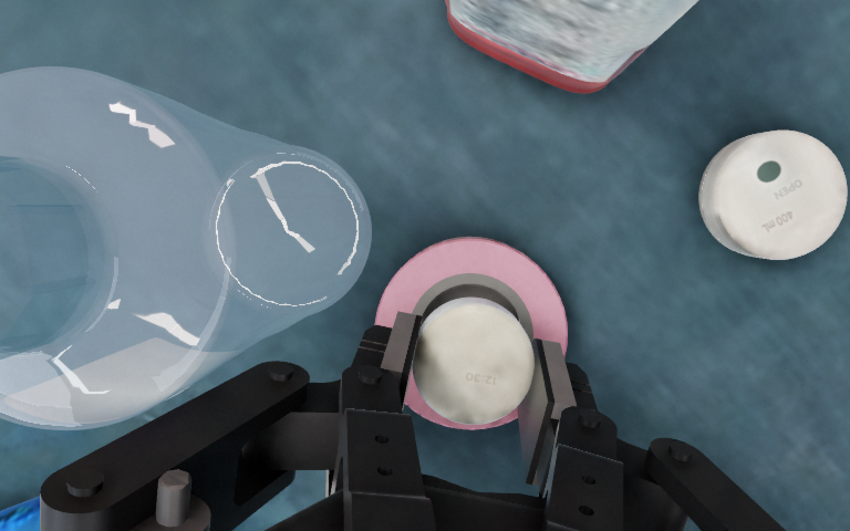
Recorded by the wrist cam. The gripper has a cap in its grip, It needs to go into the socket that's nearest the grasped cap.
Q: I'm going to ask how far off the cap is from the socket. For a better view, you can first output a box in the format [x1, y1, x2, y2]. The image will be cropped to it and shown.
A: [350, 260, 580, 490]
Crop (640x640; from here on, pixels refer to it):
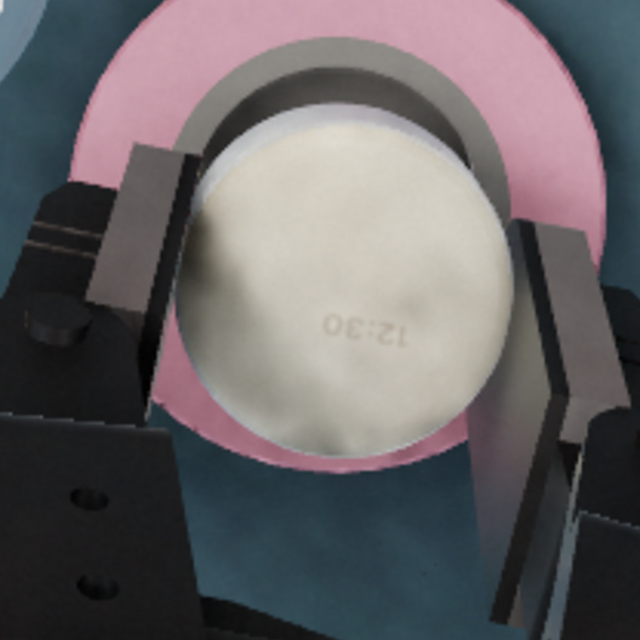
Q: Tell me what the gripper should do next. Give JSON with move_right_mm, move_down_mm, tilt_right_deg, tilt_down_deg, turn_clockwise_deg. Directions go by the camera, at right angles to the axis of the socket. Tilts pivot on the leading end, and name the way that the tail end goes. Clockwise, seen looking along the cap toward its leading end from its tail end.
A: {"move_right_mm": 0.1, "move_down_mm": 0.5, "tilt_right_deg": -2, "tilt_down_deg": 2, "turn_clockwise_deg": 0}
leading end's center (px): (336, 259)
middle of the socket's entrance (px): (335, 210)
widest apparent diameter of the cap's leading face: 315 px
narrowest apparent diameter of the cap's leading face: 311 px
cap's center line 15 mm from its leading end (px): (344, 286)
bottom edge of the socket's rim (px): (334, 352)
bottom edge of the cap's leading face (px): (335, 415)
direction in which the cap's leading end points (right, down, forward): [0.01, -0.05, 1.00]
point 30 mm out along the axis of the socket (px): (337, 261)
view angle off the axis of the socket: 10°
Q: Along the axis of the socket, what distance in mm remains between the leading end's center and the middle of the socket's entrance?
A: Hard to tell when looking along the axis: probably 12 to 37 mm. A side view would settle it.
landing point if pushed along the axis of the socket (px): (334, 206)
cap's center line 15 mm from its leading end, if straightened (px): (337, 291)
